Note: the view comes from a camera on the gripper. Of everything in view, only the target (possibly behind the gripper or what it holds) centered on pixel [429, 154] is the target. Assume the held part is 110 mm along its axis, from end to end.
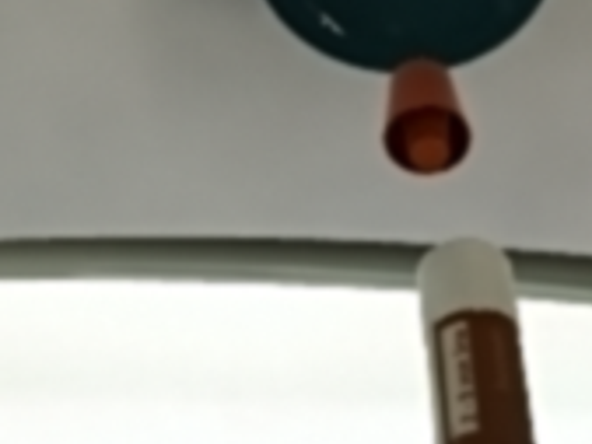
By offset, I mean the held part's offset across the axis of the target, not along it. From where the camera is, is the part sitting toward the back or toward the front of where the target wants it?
back
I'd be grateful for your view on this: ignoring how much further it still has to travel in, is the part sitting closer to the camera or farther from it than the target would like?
farther
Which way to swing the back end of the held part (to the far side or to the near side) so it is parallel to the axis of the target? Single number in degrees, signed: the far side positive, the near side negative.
-8
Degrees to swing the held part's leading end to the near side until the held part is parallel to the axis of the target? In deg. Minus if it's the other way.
-8
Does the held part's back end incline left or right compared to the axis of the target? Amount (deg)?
1° right
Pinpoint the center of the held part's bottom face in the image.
(463, 267)
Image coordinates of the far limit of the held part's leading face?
(466, 297)
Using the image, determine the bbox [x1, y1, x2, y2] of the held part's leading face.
[416, 236, 510, 297]
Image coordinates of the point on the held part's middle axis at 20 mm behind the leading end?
(474, 353)
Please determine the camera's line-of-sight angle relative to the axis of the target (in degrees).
35
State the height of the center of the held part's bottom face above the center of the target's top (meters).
0.0333
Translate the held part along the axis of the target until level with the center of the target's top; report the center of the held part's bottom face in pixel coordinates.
(449, 165)
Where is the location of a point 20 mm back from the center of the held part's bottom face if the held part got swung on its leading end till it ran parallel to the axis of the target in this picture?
(472, 343)
